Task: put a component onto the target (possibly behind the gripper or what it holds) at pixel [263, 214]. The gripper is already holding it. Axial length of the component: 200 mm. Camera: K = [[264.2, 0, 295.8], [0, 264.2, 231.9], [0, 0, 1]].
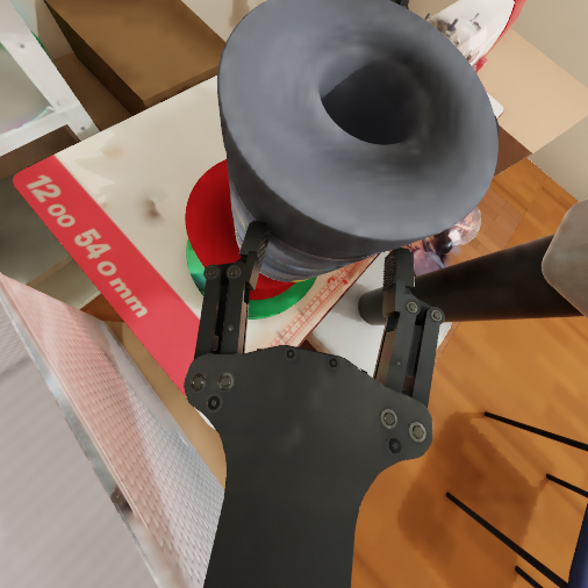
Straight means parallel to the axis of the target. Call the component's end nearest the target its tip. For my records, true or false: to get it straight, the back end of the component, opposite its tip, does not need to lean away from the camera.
False
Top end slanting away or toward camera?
toward
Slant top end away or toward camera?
away
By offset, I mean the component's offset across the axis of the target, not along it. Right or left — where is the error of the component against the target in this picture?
Right
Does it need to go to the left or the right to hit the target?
left
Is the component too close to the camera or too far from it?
Too close
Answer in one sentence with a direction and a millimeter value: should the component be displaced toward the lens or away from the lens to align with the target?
It should be displaced 7.9 mm away from the lens.
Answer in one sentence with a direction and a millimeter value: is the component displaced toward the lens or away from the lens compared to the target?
It is displaced 7.9 mm toward the lens.
